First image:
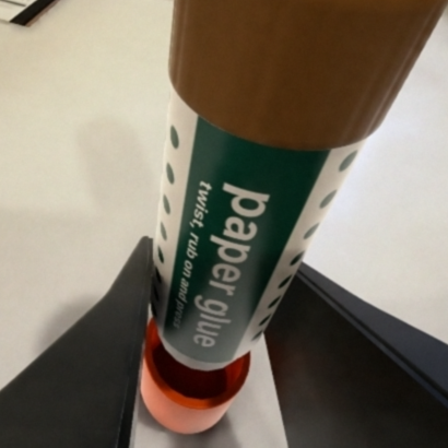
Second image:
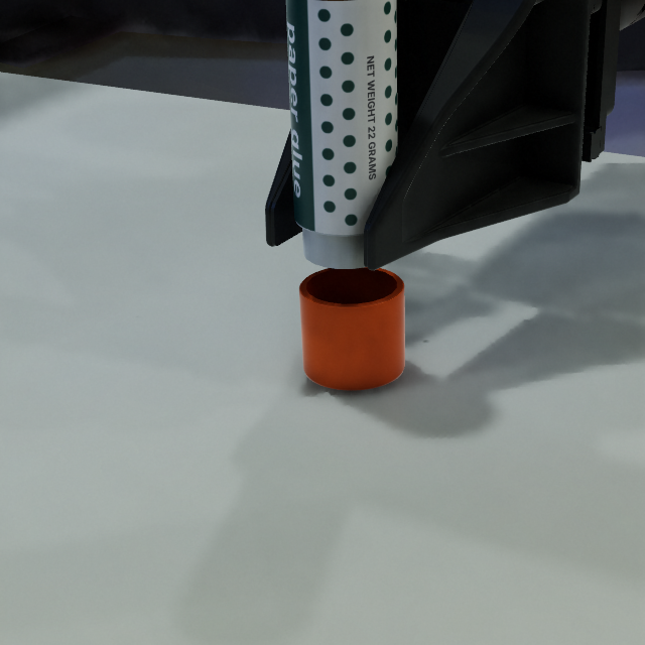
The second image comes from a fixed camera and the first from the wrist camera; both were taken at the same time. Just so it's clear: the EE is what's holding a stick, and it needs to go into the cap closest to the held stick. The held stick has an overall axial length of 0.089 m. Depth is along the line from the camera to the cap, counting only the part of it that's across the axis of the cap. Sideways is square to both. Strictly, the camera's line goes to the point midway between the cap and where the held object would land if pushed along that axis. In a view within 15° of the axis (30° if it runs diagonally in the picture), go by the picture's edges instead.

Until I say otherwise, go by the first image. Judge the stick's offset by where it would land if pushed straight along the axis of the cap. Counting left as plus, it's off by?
1.0 mm
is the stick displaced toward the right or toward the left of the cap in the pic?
toward the left
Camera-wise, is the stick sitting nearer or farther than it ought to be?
farther
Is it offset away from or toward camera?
Away
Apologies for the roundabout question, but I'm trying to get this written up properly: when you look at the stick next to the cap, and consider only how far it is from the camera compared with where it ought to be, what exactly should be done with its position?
Move it closer to the camera
